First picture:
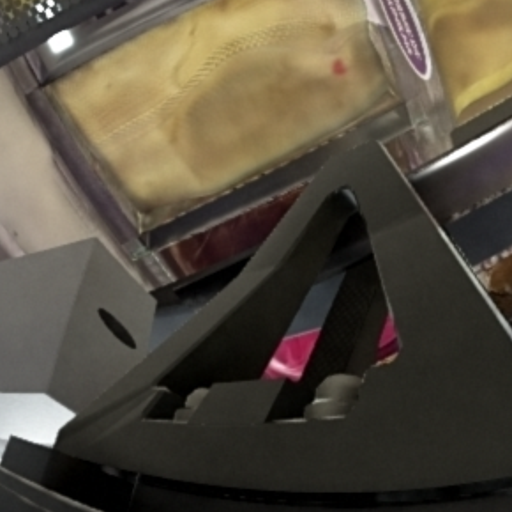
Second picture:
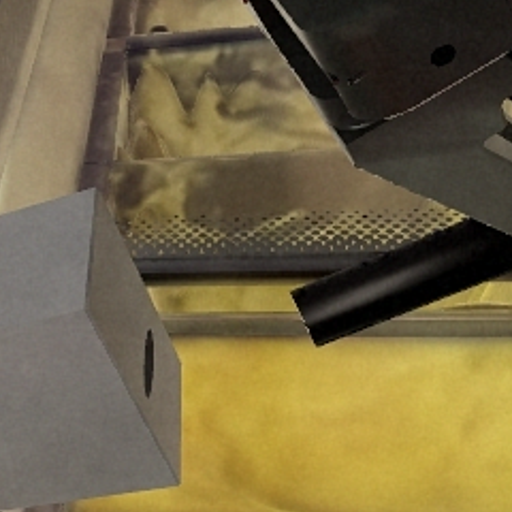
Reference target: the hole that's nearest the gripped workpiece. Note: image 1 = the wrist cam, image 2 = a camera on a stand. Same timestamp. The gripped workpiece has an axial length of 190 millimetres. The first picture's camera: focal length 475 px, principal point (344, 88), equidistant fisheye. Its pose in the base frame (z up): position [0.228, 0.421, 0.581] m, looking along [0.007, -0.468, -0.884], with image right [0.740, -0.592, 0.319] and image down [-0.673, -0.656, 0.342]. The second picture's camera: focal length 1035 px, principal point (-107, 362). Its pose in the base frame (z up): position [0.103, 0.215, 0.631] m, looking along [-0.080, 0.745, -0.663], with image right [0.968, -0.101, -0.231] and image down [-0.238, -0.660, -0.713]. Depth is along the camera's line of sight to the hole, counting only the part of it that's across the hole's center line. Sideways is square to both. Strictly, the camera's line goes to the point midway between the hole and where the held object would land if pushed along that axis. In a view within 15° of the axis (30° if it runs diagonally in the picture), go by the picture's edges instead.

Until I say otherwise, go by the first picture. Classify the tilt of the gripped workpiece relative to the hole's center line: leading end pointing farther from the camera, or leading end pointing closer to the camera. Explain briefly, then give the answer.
If it were straight, the gripped workpiece would be seen about 61° from end-on
It's seen about 50° from end-on
Its back end leans 61 - 50 = 11° closer to the camera, so its leading end points farther from the camera
Final answer: farther

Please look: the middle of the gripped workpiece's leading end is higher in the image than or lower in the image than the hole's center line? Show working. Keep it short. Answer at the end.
Leading end at (195, 306), hole at (117, 329)
Gap along the axis ≈ 29.1 mm
Pushed straight in, it lands at (110, 322)
Its miss has a component of 8.0 px up in the image
Scale that way ≈ 3.48 px/mm
Offset = 8.0 / 3.48 = 2.3 mm
Final answer: higher

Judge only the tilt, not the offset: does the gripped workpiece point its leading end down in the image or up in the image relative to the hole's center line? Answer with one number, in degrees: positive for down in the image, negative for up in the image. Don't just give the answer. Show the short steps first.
Leading end at (195, 306)
50 mm back along its center line: (364, 233)
If it were straight, that would be at (383, 257)
The difference has a component of 27.2 px up in the image
At about 4.43 px/mm, that's 27.2 / 4.43 = 6.1 mm
Its back end leans asin(6.1 / 50) = 7° that way, so its leading end points down in the image
Final answer: 7

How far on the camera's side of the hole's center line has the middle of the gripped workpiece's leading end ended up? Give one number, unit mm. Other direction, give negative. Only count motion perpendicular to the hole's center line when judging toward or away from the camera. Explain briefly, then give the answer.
The first picture: leading end at (195, 306), hole at (117, 329)
The second picture: leading end at (302, 318), hole at (148, 362)
Let g be the gap along the axis, d the offset away from the first picture's camera, and s the offset downward in the first picture
s ≈ -2.3 mm
In the first picture it looks 21.1 mm out along the axis: 0.78 g + 0.62 d + 0.01 s = 21.1
In the second picture it looks -2.4 mm across the axis (down is positive): 1.0 d - 0.09 s = -2.4
Solving: g = 29.2 mm, d = -2.6 mm
Final answer: 2.6
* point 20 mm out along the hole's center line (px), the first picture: (173, 319)
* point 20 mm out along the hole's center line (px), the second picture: (253, 341)
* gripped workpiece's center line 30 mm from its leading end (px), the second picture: (471, 251)
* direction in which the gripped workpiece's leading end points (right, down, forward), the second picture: [-0.87, 0.38, 0.32]
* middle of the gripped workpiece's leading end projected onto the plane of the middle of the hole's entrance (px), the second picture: (149, 350)

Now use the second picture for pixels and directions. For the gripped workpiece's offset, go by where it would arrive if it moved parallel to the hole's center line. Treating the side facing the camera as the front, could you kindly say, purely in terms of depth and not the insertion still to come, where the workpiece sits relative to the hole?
Behind it

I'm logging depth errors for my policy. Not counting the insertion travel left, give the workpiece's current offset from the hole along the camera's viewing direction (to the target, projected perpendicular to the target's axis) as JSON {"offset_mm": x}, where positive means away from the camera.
{"offset_mm": 2.5}
